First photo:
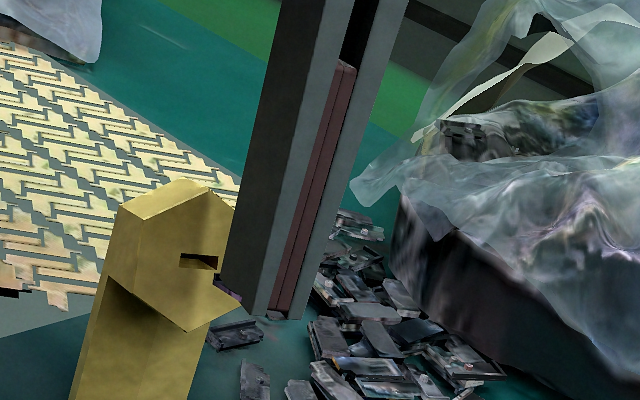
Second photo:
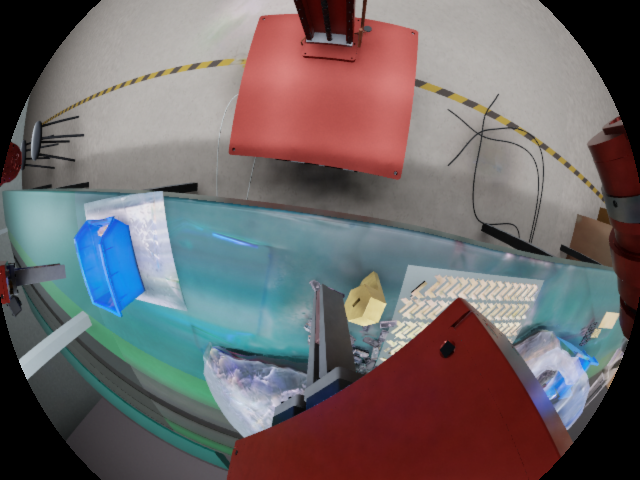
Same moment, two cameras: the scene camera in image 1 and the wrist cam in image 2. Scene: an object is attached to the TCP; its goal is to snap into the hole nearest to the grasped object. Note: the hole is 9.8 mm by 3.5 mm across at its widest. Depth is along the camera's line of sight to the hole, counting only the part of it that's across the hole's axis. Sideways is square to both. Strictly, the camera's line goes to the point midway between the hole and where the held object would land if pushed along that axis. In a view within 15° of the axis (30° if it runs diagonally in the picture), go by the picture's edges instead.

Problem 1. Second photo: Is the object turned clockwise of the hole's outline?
No.
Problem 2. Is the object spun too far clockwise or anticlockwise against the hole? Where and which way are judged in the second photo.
anticlockwise
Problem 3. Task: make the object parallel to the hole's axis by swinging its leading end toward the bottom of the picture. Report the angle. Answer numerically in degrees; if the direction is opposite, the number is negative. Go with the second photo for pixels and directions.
-0.4
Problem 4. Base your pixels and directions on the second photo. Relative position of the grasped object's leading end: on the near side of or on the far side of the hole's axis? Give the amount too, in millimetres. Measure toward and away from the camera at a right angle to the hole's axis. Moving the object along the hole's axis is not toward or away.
Far side, 1.8 mm
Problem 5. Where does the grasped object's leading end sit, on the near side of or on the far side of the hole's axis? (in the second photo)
Far side
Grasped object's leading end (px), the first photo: [231, 278]
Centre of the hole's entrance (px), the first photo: [198, 261]
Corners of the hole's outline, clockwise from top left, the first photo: [180, 253], [219, 256], [216, 270], [178, 267]
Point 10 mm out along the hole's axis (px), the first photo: [213, 271]
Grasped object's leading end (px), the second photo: [341, 299]
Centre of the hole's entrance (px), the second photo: [356, 302]
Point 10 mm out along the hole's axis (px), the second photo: [347, 298]
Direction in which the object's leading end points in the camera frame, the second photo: [0.80, 0.45, 0.40]
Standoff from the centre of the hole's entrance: 14.3 mm
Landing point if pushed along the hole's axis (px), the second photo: [354, 304]
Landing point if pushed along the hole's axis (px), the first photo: [209, 264]
